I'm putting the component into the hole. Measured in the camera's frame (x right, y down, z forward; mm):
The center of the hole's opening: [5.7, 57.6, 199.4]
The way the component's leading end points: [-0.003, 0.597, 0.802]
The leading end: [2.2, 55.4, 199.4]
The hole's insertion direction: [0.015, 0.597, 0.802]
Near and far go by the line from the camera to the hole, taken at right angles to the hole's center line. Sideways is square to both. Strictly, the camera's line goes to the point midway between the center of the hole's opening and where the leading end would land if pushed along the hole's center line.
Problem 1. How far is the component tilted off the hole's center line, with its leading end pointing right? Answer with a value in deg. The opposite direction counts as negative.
-1
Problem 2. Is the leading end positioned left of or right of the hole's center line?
Left
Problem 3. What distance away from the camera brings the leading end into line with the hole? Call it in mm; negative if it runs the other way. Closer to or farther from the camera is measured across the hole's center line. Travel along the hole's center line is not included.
-1.7
